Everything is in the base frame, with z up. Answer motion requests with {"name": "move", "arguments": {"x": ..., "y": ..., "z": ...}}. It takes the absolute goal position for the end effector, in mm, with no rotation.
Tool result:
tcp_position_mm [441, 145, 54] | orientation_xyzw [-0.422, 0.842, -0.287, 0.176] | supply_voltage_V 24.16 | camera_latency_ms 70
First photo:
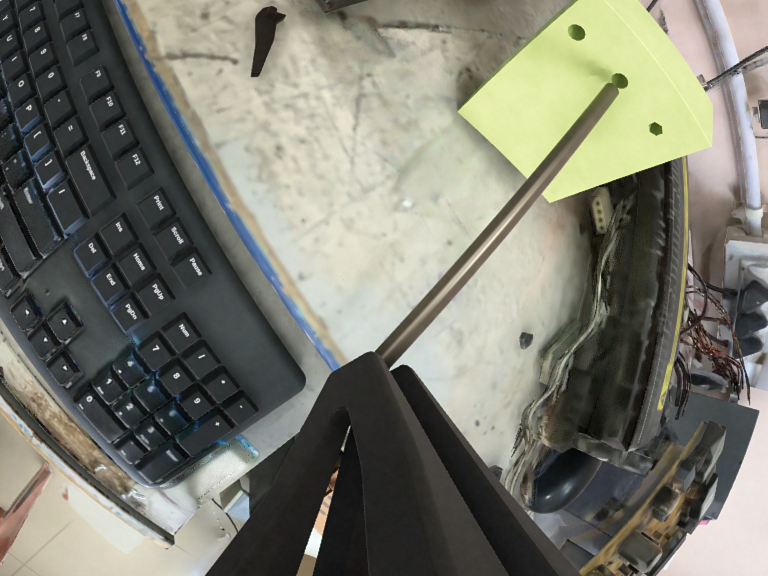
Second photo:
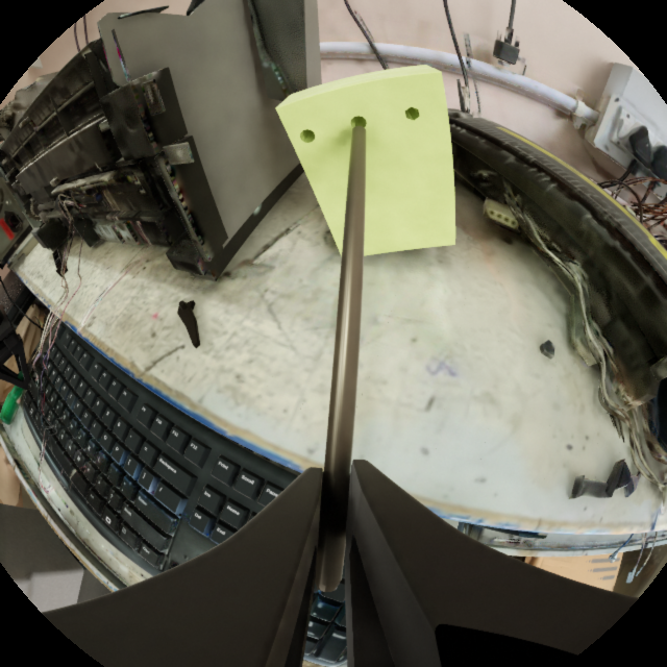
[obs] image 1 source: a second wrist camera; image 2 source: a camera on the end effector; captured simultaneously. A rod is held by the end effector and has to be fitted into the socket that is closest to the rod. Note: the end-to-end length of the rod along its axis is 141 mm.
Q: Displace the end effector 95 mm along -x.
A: {"name": "move", "arguments": {"x": 346, "y": 145, "z": 54}}
